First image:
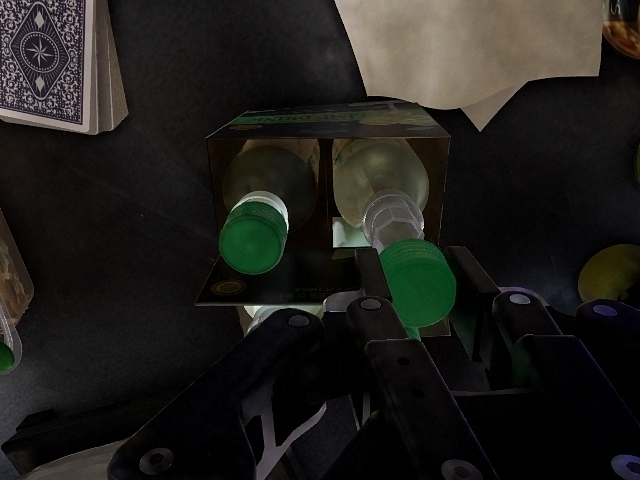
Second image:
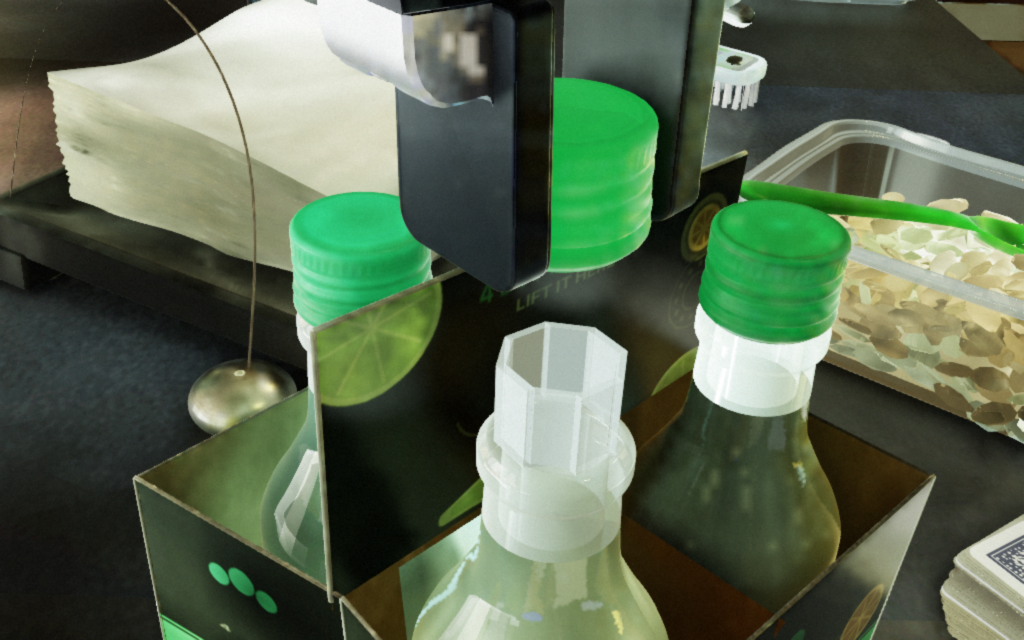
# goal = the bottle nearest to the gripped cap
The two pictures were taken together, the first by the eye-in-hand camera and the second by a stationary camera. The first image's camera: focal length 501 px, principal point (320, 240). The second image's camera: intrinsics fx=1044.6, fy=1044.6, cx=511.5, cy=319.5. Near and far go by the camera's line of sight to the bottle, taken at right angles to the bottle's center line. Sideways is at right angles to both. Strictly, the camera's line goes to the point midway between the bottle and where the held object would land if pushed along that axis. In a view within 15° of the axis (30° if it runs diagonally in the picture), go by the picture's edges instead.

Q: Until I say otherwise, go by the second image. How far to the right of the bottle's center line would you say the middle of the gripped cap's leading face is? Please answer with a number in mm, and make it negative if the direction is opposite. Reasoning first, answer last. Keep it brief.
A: Leading end at (556, 230), bottle at (562, 358)
Gap along the axis ≈ 20.9 mm
Pushed straight on, it lands at (549, 354)
Its miss has a component of 13.8 px to the left
Scale that way ≈ 6.71 px/mm
Offset = 13.8 / 6.71 = 2.1 mm
Answer: -2.1
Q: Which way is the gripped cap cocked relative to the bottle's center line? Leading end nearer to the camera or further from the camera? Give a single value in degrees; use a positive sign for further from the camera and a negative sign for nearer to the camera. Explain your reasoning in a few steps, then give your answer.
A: If it were straight, the gripped cap would be seen about 62° from end-on
It's seen about 61° from end-on
Its back end leans 62 - 61 = 1° nearer to the camera, so its leading end points further from the camera
Answer: 1
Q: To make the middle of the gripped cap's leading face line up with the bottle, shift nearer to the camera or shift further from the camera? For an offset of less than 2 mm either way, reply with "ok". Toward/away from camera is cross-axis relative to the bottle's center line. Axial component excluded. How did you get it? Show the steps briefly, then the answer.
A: The second image: leading end at (556, 230), bottle at (562, 358)
The first image: leading end at (408, 270), bottle at (398, 241)
Let g be the gap along the axis, d the offset away from the second image's camera, and s the offset to the right in the second image
s ≈ -2.1 mm
In the second image it looks 17.6 mm out along the axis: 0.82 g + 0.57 d = 17.6
In the first image it looks 0.2 mm across the axis (right is positive): -0.92 d - 0.39 s = 0.2
Solving: g = 21.0 mm, d = 0.7 mm
Answer: ok
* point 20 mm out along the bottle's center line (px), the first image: (405, 264)
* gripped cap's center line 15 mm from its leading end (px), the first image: (416, 291)
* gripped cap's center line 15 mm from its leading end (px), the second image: (561, 130)
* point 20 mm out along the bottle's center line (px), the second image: (571, 239)
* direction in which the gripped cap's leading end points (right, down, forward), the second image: [-0.02, 0.83, 0.56]
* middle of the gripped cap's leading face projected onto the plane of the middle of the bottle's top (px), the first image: (400, 246)
